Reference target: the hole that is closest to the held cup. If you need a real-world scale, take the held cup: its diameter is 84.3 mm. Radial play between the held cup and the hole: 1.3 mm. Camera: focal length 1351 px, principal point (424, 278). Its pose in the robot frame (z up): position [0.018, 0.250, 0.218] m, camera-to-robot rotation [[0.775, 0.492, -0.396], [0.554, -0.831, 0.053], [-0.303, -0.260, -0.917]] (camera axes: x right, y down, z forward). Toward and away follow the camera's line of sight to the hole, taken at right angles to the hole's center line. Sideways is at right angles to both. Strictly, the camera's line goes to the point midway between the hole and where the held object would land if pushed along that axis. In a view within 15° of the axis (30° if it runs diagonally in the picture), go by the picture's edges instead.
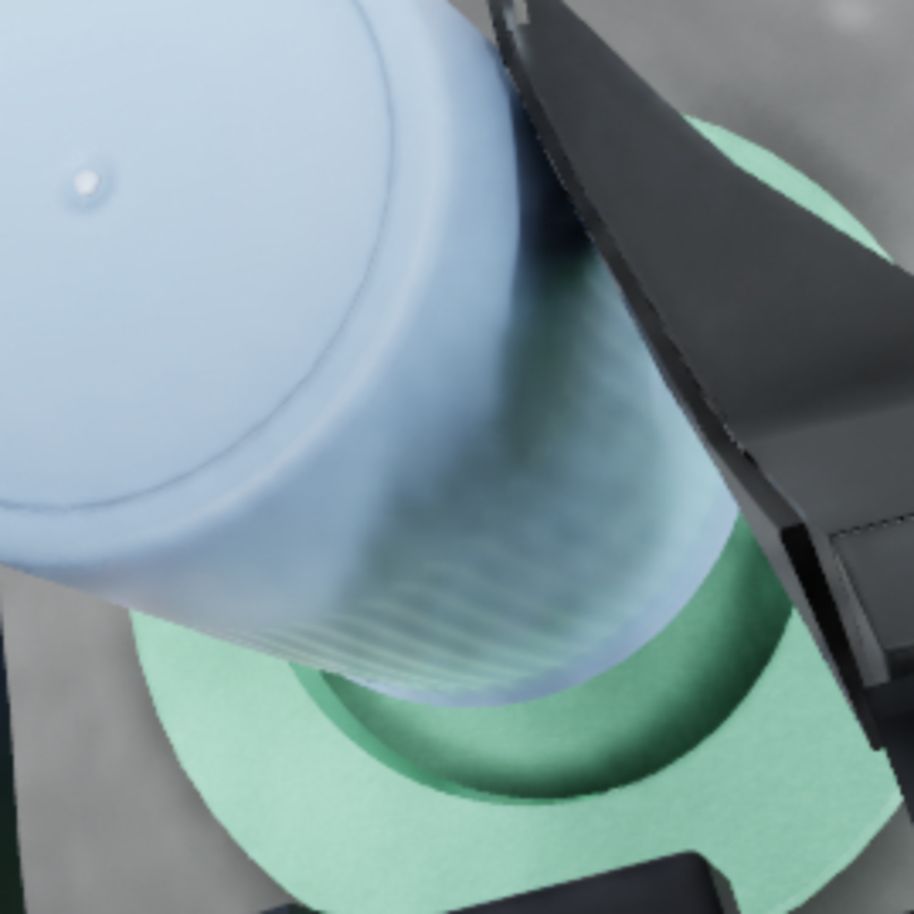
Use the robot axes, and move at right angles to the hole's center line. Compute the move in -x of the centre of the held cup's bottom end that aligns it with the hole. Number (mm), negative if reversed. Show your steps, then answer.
Move down in the image ≈ 8.7 mm, along [0.10, -0.99, 0.00]
Move away from the camera ≈ -9.8 mm, along [-0.99, -0.10, 0.00]
x: 8.7 × 0.1 + -9.8 × -0.99 = 10.6 mm
Answer: -10.6

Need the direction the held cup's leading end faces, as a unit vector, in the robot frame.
[-0.01, 0.00, -1.00]

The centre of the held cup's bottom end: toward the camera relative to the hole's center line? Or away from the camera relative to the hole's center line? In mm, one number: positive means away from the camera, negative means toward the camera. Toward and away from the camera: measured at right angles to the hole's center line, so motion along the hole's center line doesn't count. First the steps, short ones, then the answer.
Leading end at (466, 410), hole at (512, 501)
Gap along the axis ≈ 11.0 mm
Pushed straight in, it lands at (485, 422)
Its miss has a component of 61.3 px away from the camera
Scale that way ≈ 6.24 px/mm
Offset = 61.3 / 6.24 = 9.8 mm
Answer: 9.8

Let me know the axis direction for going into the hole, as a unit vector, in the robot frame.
[0.00, 0.00, -1.00]

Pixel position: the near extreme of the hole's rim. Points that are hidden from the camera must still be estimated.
(777, 647)

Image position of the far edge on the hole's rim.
(288, 378)

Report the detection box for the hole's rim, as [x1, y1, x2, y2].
[254, 229, 808, 803]

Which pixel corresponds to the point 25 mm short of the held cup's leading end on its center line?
(414, 379)

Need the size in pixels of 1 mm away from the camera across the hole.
6.4

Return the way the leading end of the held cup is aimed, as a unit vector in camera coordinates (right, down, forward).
[0.30, 0.26, 0.92]

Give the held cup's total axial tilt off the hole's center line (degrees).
0

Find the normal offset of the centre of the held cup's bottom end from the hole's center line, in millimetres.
13.1
